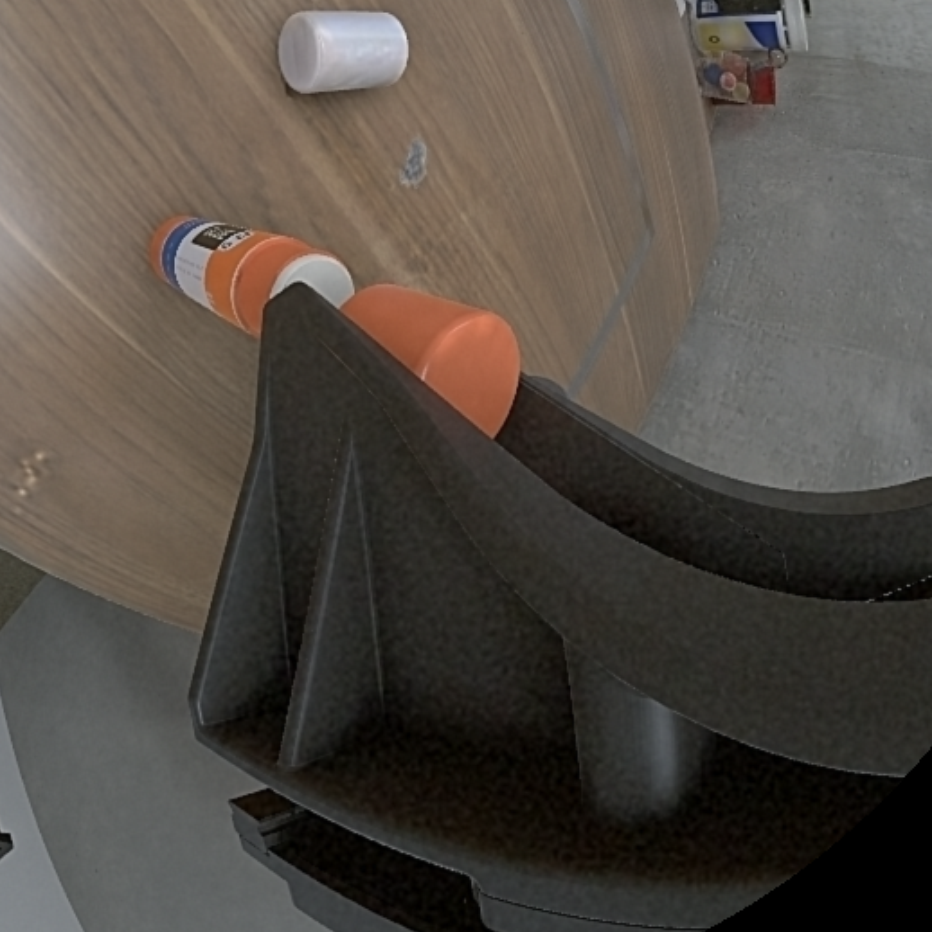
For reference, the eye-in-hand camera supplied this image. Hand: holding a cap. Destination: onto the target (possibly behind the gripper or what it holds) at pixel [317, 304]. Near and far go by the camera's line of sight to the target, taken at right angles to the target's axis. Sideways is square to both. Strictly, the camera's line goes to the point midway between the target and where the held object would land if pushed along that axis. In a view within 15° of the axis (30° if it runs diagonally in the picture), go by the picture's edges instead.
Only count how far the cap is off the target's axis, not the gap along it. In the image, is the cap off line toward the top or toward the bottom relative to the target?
Toward the bottom
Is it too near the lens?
Yes
